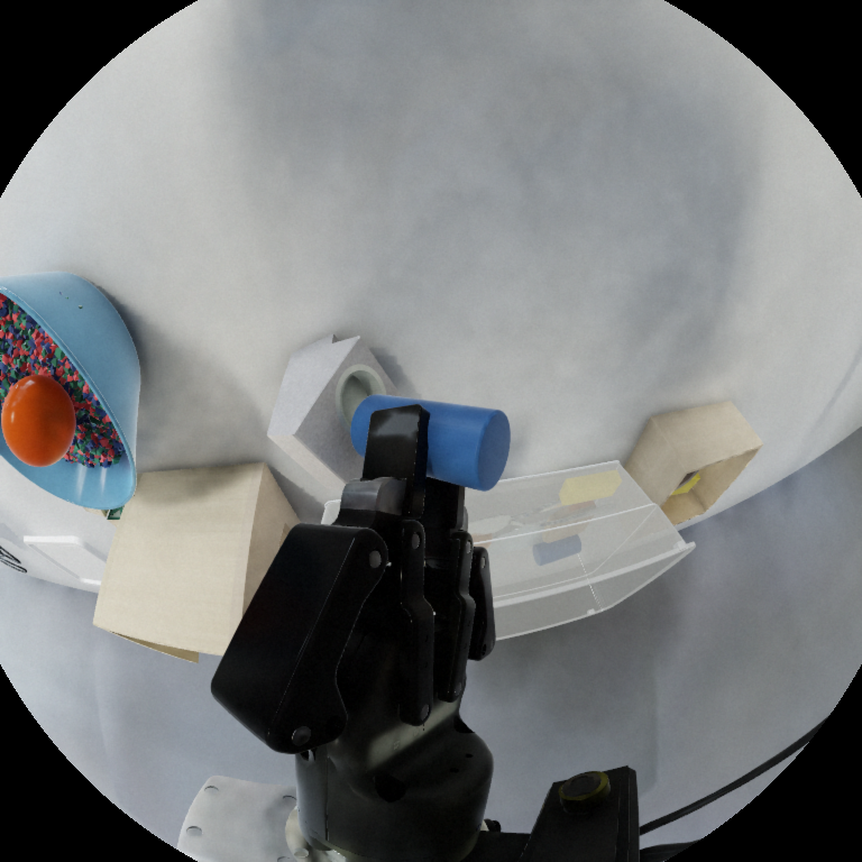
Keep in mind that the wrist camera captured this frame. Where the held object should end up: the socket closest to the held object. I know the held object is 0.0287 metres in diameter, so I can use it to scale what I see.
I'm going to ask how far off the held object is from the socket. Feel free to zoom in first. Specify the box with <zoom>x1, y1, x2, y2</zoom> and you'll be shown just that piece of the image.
<zoom>300, 270, 590, 560</zoom>
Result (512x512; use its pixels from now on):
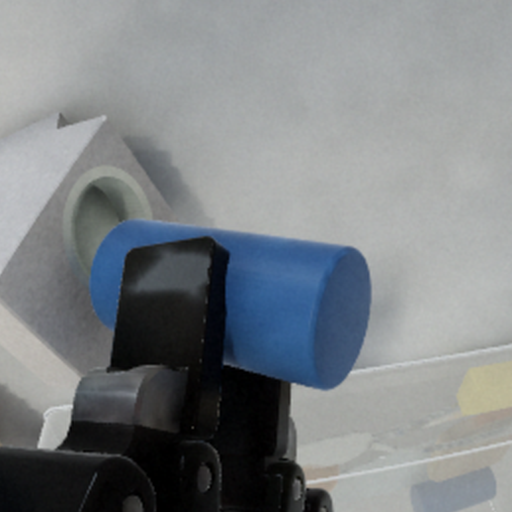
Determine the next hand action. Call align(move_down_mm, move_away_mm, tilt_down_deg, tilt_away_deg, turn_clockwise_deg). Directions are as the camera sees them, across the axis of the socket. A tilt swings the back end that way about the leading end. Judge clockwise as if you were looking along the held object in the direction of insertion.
align(-11.5, 4.4, -10, 2, 0)
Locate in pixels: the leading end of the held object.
(130, 276)
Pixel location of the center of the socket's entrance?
(112, 232)
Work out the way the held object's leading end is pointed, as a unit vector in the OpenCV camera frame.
[-0.82, -0.15, 0.55]
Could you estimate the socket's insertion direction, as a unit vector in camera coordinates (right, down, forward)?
[-0.84, 0.02, 0.54]
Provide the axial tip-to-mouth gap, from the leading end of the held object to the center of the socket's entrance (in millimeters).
9.4 mm
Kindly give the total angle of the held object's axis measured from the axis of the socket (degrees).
10 degrees
